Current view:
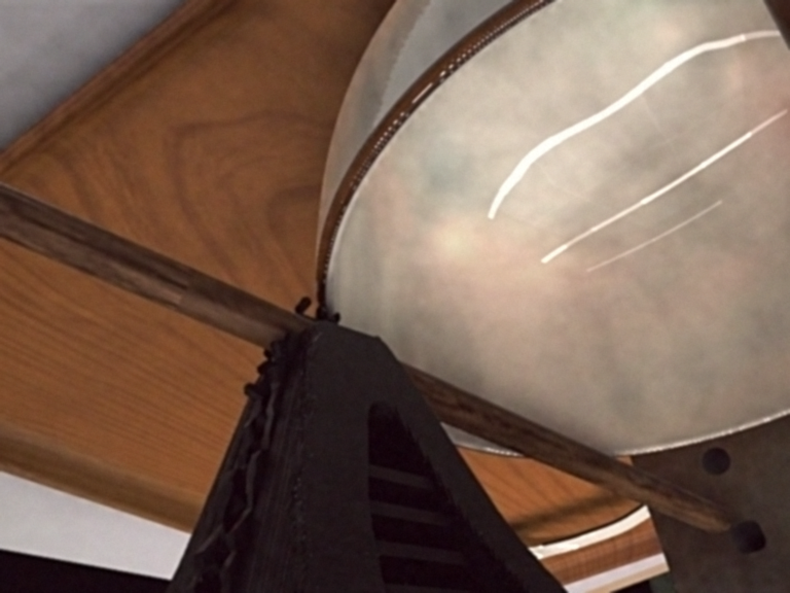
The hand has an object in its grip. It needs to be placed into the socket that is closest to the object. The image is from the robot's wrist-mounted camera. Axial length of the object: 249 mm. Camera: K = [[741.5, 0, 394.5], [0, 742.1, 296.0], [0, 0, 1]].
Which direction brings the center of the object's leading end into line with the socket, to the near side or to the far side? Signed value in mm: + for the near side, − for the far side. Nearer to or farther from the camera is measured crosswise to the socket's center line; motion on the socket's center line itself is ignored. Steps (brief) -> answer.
Leading end at [719, 520], socket at [748, 537]
Gap along the axis ≈ 7.7 mm
Pushed straight in, it lands at [730, 527]
Its miss has a component of 20.3 px to the far side
Scale that way ≈ 4.18 px/mm
Offset = 20.3 / 4.18 = 4.9 mm
Final answer: 4.9

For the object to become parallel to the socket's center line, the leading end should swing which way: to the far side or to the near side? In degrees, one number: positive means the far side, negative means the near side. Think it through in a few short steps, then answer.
If it were straight, the object would be seen about 22° from end-on
It's seen about 25° from end-on
Its tail end leans 25 - 22 = 3° to the far side, so its leading end points to the near side
Final answer: 3

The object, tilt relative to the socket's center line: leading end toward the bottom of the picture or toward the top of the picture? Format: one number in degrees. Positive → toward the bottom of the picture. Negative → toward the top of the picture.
-3

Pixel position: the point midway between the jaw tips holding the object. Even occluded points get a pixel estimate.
[327, 338]

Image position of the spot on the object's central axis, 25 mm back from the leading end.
[672, 500]

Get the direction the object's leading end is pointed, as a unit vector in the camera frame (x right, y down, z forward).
[0.70, 0.37, 0.61]

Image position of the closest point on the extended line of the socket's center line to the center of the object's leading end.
[737, 530]

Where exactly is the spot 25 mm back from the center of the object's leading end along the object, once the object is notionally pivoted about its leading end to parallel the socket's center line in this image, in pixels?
[678, 497]
